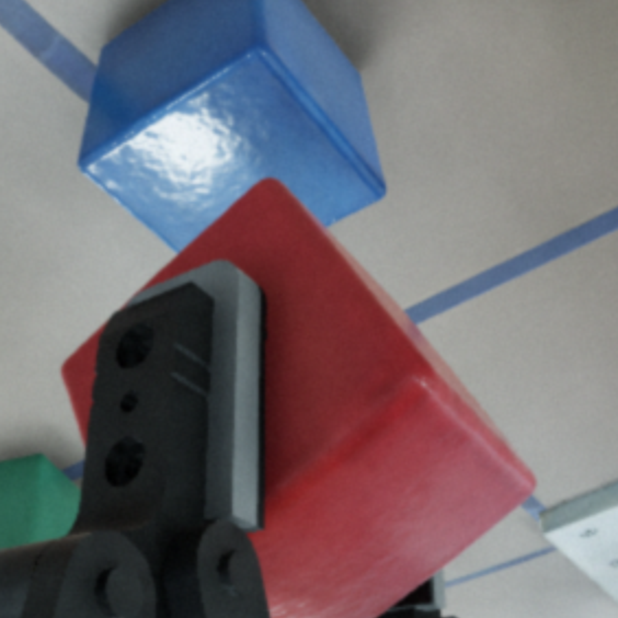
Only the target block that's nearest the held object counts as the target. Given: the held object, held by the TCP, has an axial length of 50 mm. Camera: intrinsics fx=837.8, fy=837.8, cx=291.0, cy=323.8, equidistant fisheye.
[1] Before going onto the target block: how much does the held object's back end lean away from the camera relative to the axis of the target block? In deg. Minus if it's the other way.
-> -8

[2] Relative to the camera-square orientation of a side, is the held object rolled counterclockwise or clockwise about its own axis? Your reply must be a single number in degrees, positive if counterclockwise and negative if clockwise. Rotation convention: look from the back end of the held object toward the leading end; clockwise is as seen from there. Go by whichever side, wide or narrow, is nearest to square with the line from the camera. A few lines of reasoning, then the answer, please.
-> Across its leading end, its midline runs from (145, 417) to (340, 245)
Square to the camera, that would run from (125, 401) to (354, 266)
So it's rolled about 15° counterclockwise
Answer: 15

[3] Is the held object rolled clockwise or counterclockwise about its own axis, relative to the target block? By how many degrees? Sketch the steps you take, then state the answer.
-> Across its leading end, its midline runs from (145, 417) to (340, 245)
Matched to the target block, that would run from (146, 418) to (339, 243)
So it's rolled about 1° clockwise
Answer: clockwise, 1 deg

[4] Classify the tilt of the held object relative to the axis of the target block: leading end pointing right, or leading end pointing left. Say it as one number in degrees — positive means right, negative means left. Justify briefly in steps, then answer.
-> Leading end at (239, 333)
30 mm back along its center line: (310, 452)
If it were straight, that would be at (244, 479)
The difference has a component of 65.8 px right
At about 6.3 px/mm, that's 65.8 / 6.3 = 10.4 mm
Its back end leans asin(10.4 / 30) = 20° that way, so its leading end points left
Answer: -20

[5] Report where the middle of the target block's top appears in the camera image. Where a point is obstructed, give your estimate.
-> (235, 183)

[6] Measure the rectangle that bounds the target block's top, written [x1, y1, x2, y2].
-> [74, 46, 390, 290]

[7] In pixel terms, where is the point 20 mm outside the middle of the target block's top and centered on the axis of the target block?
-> (237, 249)

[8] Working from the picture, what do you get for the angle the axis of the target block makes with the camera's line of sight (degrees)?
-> 41 deg

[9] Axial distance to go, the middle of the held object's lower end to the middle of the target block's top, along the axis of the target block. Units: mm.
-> 41.4 mm

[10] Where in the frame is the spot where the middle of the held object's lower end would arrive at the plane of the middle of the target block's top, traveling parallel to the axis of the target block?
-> (235, 184)
